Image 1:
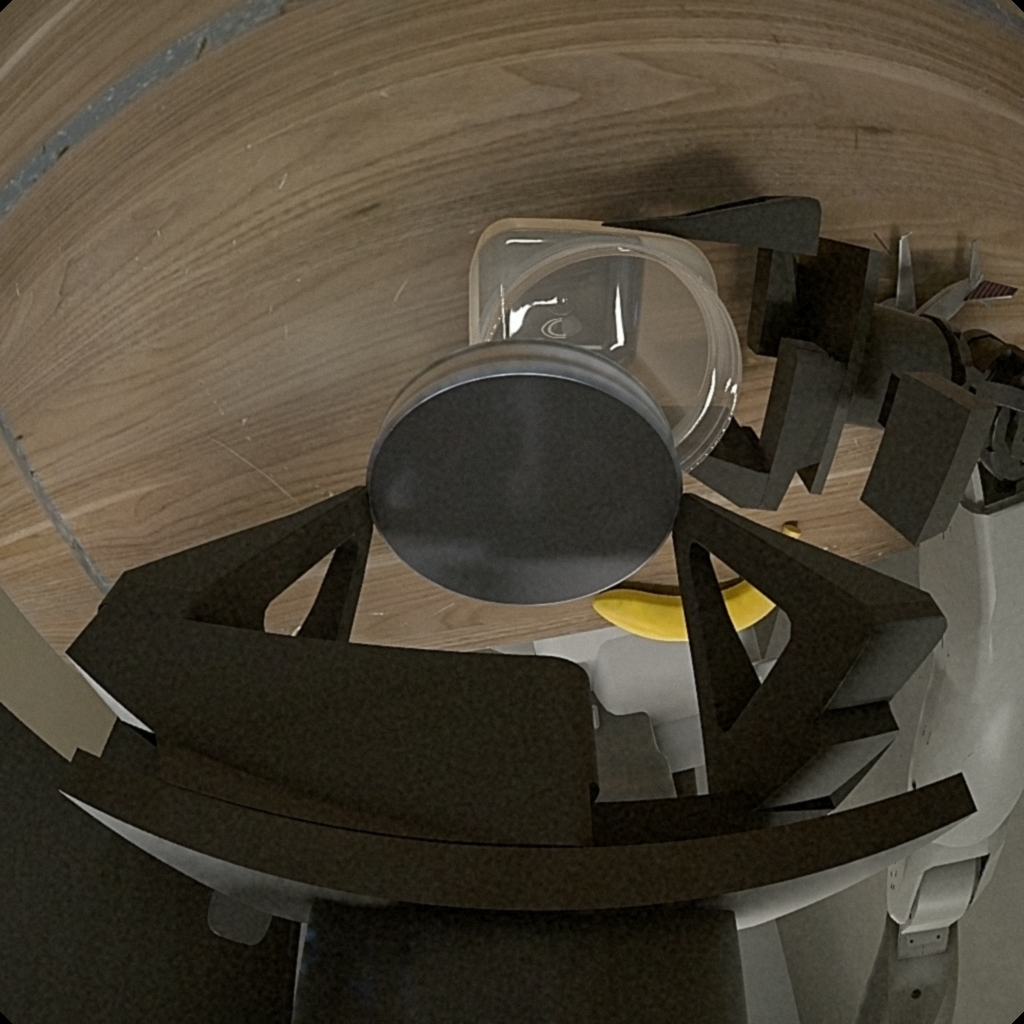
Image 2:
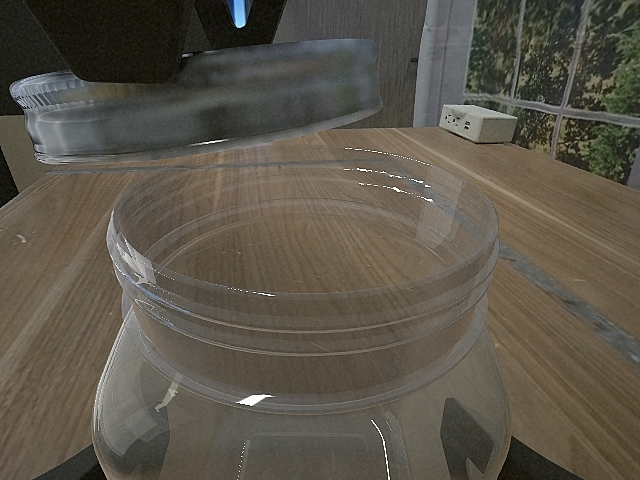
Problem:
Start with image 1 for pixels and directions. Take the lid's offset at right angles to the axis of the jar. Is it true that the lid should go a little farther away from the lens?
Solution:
No
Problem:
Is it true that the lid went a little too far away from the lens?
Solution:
Yes
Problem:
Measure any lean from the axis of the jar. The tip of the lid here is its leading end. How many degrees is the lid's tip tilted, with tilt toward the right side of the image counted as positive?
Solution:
6°
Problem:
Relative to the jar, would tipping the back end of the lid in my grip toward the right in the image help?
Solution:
Yes
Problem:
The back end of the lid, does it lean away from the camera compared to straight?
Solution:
Yes
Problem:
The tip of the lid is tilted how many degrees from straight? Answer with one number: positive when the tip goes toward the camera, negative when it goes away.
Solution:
+6°
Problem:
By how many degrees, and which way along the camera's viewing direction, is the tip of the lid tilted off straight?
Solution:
6° toward the camera
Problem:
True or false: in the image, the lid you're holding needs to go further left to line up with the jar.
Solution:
False
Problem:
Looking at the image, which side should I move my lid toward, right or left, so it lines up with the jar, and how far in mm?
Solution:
Right, 32.6 mm
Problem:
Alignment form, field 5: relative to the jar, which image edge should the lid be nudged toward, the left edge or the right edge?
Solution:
Right edge
